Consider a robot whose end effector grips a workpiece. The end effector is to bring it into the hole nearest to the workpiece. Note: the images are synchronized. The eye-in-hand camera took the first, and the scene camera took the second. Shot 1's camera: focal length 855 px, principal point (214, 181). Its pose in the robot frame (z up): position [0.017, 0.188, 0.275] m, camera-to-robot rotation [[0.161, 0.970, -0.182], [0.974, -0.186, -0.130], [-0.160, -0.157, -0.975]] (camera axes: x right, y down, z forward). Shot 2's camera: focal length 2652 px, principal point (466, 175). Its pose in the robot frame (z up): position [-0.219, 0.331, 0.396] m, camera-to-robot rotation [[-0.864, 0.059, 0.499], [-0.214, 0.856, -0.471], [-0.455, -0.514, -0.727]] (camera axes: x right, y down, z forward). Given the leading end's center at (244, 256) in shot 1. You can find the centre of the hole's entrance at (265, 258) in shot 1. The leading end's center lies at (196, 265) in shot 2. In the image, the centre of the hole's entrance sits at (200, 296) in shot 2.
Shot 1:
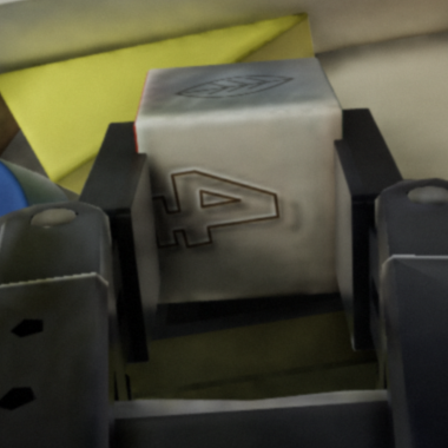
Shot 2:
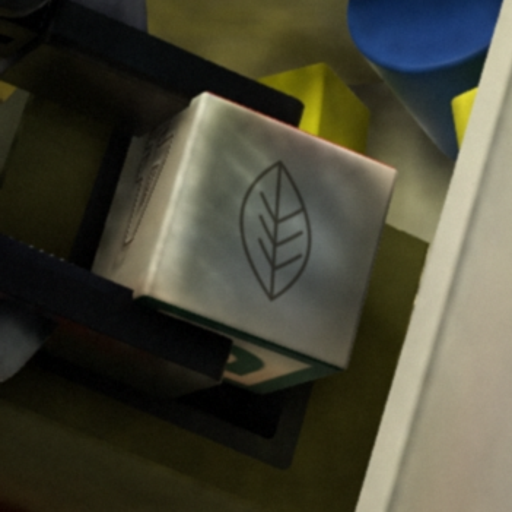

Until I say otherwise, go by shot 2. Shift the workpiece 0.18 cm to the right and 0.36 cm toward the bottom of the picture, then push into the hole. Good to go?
No. Tilt the workpiece's tail end 8.9° toward the top of the picture, pivoting on its leading end. Roll it 3.8° clockwise, as seen from its tail end. Then make that move, and slide it straight in.

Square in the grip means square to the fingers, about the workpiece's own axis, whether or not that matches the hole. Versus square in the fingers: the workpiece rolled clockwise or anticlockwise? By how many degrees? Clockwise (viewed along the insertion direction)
1.3° anticlockwise

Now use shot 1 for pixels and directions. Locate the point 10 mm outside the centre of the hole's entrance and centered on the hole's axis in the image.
(253, 206)

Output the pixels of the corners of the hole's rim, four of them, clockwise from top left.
(182, 231), (350, 200), (370, 293), (163, 327)

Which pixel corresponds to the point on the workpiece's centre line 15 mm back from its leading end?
(239, 173)

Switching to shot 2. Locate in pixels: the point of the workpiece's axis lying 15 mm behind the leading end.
(236, 248)

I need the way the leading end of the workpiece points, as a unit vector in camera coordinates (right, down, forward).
[-0.46, 0.19, 0.87]

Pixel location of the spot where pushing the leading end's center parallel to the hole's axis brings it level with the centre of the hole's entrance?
(189, 270)

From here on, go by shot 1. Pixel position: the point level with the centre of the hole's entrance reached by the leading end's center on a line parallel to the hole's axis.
(247, 269)

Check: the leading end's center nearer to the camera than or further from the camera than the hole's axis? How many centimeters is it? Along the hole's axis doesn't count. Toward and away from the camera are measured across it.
0.23 cm nearer

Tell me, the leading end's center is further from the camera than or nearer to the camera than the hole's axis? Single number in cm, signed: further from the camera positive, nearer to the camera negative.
-0.23
